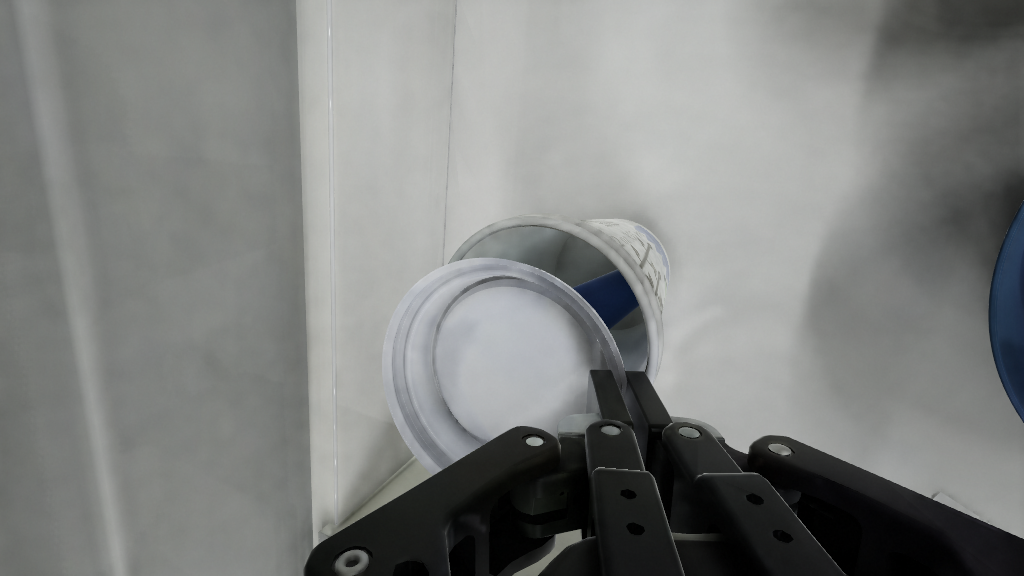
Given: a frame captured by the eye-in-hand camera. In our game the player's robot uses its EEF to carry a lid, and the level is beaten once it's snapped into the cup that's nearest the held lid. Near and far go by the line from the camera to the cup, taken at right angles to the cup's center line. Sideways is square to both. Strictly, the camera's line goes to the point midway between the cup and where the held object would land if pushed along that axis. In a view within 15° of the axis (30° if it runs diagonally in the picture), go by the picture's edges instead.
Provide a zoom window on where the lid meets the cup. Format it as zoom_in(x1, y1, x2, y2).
zoom_in(300, 150, 710, 560)
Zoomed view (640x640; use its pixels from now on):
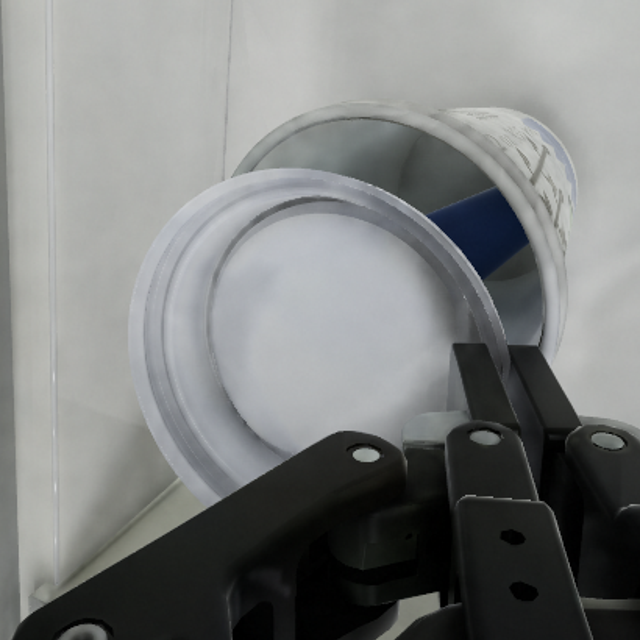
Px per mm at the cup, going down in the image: 4.2
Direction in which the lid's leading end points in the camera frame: [0.38, -0.19, 0.91]
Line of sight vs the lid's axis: 30 degrees
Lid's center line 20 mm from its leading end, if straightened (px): x=298, y=377
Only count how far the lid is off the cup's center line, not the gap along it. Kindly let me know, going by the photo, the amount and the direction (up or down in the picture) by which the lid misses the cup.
Down, 5.1 mm
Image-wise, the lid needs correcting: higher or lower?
Higher
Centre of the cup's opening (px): x=367, y=290
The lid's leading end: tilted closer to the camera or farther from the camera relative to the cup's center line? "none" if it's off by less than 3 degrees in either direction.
Farther
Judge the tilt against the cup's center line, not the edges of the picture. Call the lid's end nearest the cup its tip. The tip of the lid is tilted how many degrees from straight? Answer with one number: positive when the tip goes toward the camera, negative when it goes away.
-4°
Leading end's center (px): x=337, y=344
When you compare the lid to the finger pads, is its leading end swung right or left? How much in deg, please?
Right, 21 degrees
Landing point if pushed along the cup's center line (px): x=345, y=336
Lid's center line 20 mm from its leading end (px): x=303, y=375
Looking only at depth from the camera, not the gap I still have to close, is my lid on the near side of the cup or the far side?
It's on the far side.
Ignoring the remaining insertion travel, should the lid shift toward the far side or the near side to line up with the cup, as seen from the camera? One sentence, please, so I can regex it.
It should shift toward the near side.
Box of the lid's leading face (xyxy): [204, 193, 489, 485]
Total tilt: 4 degrees
